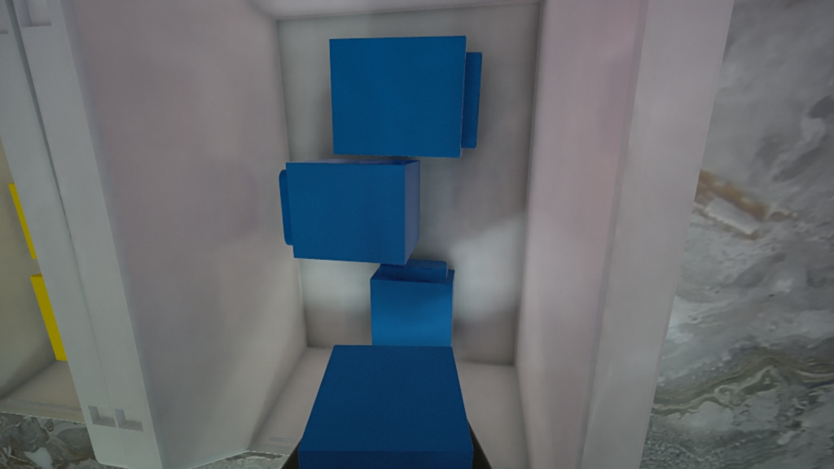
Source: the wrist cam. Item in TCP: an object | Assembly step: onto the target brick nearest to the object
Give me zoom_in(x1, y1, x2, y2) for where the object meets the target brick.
zoom_in(260, 159, 570, 469)
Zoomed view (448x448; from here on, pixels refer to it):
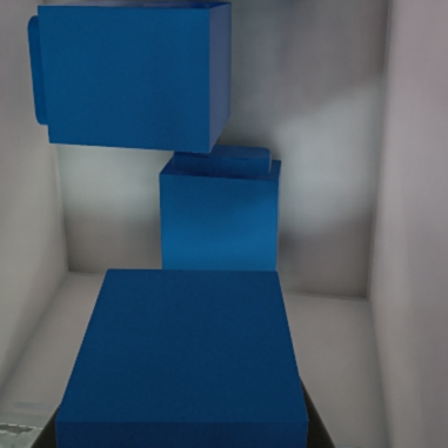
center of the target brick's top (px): (217, 243)
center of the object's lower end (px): (191, 353)
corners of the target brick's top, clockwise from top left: (157, 172), (279, 180), (274, 312), (161, 299)
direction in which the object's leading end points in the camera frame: [-0.03, -0.29, 0.96]
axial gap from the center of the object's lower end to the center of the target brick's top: 38 mm
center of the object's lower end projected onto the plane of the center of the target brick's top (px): (223, 252)
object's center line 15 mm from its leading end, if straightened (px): (171, 417)

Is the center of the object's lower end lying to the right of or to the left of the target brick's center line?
right

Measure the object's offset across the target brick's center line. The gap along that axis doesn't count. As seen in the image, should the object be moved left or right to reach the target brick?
Left

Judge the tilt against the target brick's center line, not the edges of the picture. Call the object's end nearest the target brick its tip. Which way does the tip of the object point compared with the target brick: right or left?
Left

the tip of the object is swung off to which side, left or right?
left

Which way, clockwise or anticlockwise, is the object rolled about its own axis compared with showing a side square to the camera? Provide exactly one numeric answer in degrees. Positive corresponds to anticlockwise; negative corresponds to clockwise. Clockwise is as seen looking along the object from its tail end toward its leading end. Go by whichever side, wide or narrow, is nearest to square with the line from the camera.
2

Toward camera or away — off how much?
2 mm away from the camera.

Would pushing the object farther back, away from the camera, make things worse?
Yes

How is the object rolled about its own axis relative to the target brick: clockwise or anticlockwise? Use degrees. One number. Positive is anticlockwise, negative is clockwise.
-2

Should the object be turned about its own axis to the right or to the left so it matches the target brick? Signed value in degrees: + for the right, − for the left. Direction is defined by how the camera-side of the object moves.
-2

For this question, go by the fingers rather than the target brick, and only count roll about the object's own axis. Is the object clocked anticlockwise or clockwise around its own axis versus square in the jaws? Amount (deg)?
clockwise, 2°
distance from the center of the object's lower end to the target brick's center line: 3 mm
